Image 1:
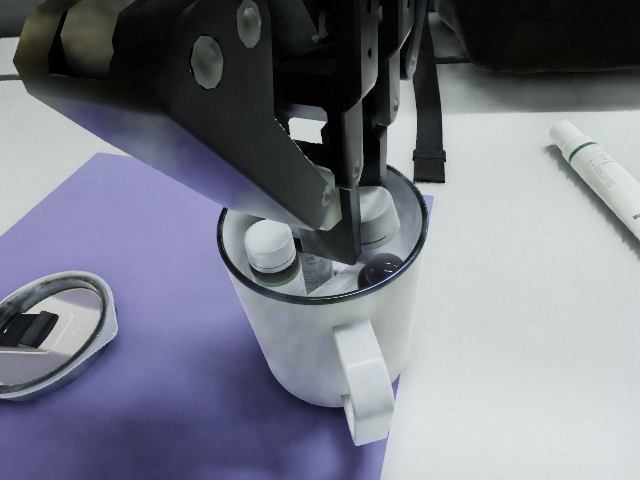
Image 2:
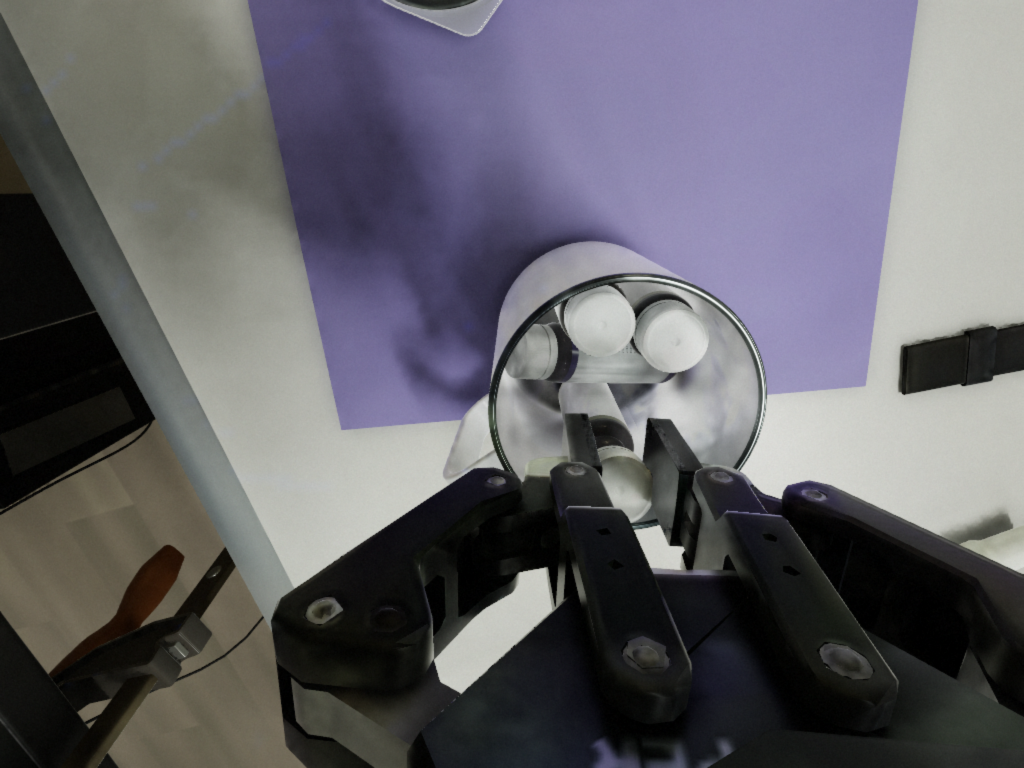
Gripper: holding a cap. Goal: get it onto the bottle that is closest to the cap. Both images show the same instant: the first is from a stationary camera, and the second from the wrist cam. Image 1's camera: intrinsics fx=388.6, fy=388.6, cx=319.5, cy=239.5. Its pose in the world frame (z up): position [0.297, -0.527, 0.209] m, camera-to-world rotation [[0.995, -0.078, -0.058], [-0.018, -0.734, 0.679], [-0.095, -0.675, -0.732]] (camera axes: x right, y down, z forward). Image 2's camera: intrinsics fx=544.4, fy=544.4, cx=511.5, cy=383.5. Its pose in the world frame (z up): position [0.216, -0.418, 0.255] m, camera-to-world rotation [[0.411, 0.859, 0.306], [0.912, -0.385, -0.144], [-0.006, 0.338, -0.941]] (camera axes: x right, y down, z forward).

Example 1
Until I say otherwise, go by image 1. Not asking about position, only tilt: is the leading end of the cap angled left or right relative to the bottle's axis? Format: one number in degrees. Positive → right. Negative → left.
14
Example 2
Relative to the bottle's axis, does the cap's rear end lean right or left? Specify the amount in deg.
14° left
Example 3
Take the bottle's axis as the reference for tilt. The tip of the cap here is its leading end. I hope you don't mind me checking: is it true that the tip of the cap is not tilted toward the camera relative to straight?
No
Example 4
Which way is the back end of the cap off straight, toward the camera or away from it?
Away from the camera, by 4°.
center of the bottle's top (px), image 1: (385, 267)
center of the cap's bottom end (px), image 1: (371, 230)
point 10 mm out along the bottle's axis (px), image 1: (386, 251)
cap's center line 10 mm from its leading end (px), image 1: (364, 210)
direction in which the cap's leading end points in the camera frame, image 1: [0.33, 0.70, 0.63]
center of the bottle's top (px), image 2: (606, 461)
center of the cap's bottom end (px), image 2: (612, 479)
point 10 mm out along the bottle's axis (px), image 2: (610, 475)
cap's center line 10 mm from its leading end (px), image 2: (617, 487)
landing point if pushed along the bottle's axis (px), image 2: (601, 447)
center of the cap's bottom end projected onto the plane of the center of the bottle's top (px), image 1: (371, 267)
